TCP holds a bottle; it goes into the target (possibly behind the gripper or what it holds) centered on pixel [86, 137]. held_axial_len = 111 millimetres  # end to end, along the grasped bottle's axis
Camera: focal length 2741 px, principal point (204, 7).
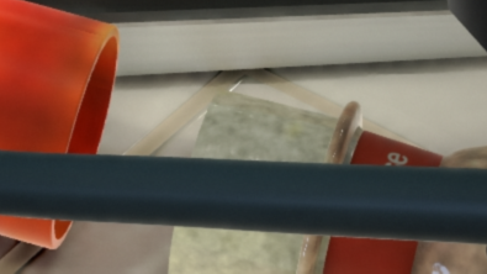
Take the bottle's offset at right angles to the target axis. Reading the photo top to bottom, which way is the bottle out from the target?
Toward the bottom
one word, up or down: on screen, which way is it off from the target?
down
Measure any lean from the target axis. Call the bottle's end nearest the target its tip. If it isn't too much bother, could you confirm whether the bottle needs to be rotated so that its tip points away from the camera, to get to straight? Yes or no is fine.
No
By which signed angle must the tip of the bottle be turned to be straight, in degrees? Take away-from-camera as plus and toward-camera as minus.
-3°
